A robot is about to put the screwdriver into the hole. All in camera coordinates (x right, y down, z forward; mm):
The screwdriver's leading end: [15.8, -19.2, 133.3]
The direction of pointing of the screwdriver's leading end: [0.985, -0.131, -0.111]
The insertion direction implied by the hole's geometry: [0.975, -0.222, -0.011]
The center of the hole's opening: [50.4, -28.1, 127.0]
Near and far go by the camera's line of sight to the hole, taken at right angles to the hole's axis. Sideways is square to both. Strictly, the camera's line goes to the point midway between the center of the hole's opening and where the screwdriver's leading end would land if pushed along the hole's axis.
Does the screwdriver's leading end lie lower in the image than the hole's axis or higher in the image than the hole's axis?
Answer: lower

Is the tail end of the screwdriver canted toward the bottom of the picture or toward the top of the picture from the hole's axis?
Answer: up

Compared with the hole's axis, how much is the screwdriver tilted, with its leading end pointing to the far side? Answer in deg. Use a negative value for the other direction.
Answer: -6

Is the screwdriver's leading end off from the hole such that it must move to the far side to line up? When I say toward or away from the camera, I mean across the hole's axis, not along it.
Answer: no
